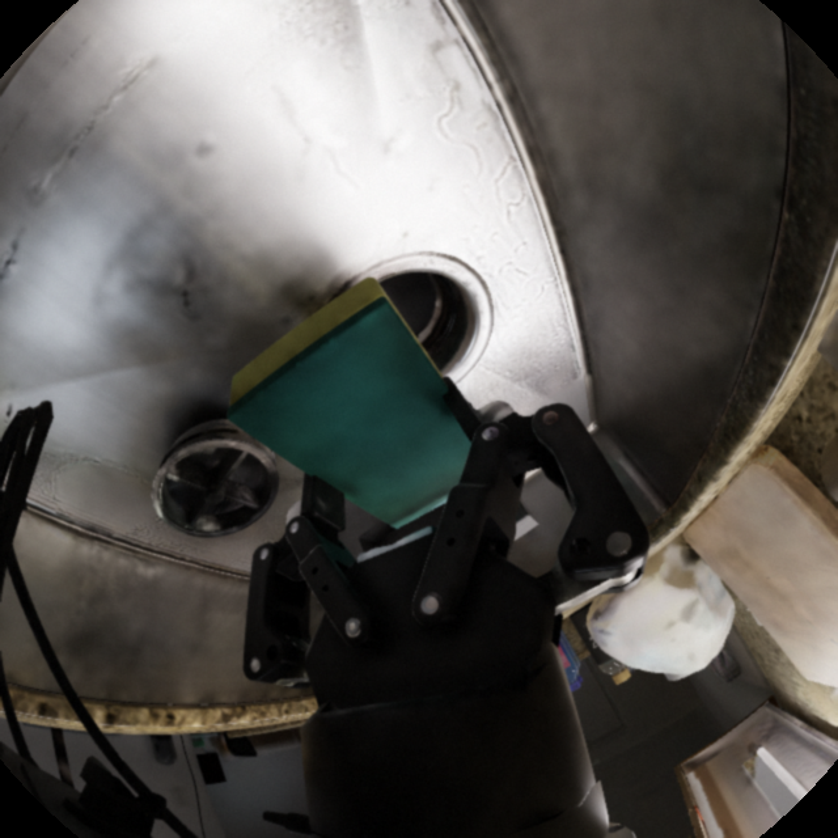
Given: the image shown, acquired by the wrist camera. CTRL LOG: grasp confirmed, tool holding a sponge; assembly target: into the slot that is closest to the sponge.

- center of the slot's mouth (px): [407, 525]
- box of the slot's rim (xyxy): [357, 476, 465, 571]
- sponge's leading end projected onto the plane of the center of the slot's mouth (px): [445, 487]
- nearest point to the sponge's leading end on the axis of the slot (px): [402, 523]
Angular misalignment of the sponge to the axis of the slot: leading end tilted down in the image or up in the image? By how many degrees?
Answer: down, 5 deg
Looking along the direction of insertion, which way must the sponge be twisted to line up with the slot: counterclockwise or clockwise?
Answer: counterclockwise
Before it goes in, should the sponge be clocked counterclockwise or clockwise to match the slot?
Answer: counterclockwise
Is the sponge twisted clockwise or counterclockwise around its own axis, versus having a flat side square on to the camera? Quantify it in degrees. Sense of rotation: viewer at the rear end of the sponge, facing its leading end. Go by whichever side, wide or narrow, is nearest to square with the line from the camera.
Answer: clockwise, 19 deg
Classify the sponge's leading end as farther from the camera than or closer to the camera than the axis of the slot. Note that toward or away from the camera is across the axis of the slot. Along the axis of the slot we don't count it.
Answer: closer
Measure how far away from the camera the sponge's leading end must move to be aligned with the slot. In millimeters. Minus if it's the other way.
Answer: 11.1
